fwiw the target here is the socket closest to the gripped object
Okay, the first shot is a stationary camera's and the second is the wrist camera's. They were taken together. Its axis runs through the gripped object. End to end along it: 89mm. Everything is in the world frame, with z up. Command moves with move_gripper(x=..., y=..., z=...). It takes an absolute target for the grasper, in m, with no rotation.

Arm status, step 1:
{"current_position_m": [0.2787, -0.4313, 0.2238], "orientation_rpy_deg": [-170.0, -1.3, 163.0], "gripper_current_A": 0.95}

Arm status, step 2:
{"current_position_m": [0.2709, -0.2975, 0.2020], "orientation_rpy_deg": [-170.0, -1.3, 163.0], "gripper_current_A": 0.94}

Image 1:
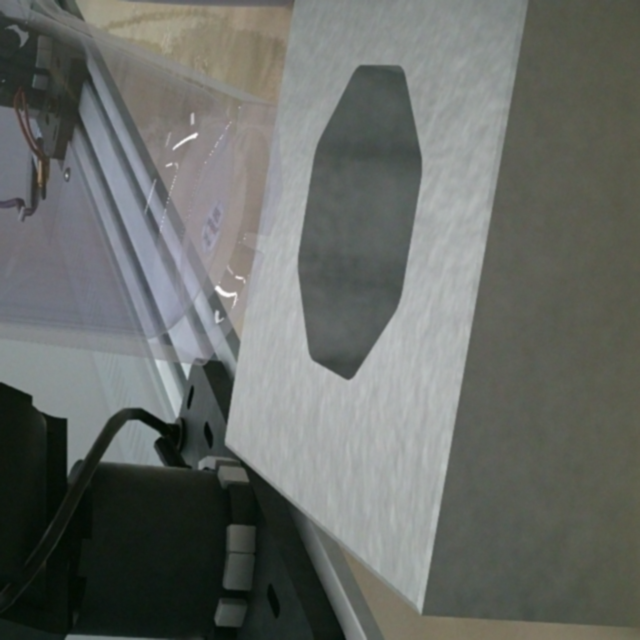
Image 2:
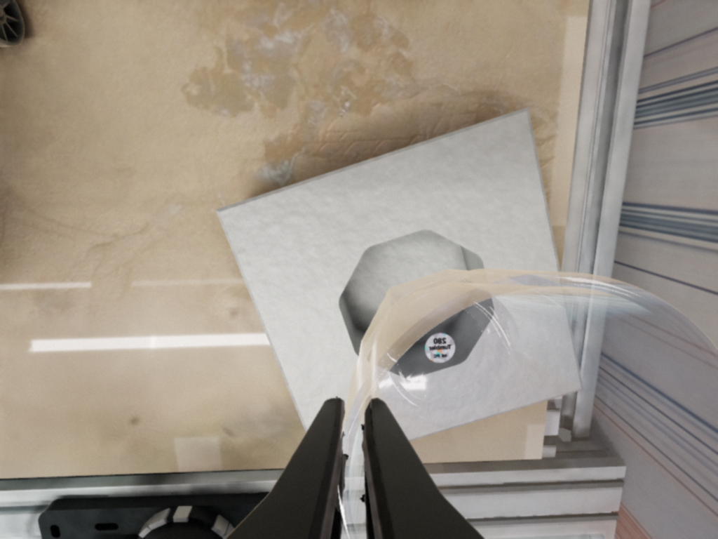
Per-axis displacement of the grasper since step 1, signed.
[-0.0078, 0.1338, -0.0218]
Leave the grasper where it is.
move_gripper(x=0.2709, y=-0.2975, z=0.2020)
